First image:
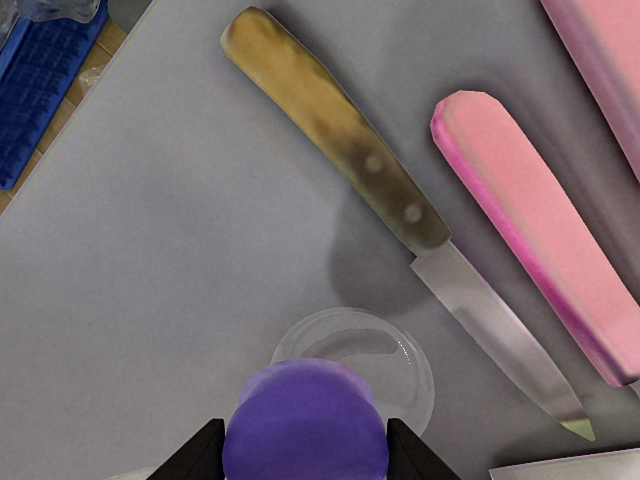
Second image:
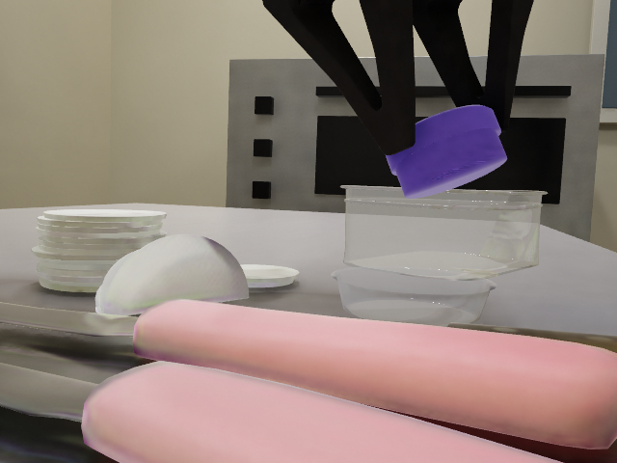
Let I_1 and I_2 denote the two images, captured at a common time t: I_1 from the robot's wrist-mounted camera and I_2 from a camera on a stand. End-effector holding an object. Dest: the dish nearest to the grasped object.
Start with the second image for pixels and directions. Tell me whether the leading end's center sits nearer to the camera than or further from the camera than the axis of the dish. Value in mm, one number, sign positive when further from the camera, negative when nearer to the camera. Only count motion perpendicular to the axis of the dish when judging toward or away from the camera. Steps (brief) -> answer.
The second image: leading end at [455, 178], dish at [411, 279]
The first image: leading end at [306, 406], dish at [348, 388]
Let g be the gap along the axis, d the offset away from the second image's camera, and s the offset to the right in the second image
s ≈ 13.2 mm
In the second image it looks 36.5 mm out along the axis: 0.99 g + 0.16 d - 0.01 s = 36.5
In the first image it looks 8.0 mm out along the axis: 0.44 g + 0.79 d - 0.43 s = 8.0
Solving: g = 37.6 mm, d = -3.6 mm
Answer: -3.6
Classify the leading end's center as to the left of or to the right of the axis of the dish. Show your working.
Leading end at [455, 178], dish at [411, 279]
Gap along the axis ≈ 37.6 mm
Pushed straight in, it lands at [448, 283]
Its miss has a component of 37.0 px to the right
Scale that way ≈ 2.81 px/mm
Offset = 37.0 / 2.81 = 13.2 mm
Answer: Right
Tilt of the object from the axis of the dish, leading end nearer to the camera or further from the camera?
Nearer
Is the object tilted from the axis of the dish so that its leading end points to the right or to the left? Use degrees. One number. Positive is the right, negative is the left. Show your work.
Leading end at [455, 178]
10 mm back along its center line: [445, 152]
If it were straight, that would be at [456, 149]
The difference has a component of 11.3 px to the left
At about 2.91 px/mm, that's 11.3 / 2.91 = 3.9 mm
Its tail end leans asin(3.9 / 10) = 23° that way, so its leading end points to the right
Answer: 23
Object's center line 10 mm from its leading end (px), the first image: [306, 439]
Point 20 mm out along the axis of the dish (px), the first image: [341, 416]
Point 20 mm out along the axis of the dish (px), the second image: [414, 225]
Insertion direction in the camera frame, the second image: [-0.04, 1.00, 0.08]
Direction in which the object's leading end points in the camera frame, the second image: [0.31, 0.93, -0.18]
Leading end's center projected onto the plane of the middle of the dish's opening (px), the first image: [328, 356]
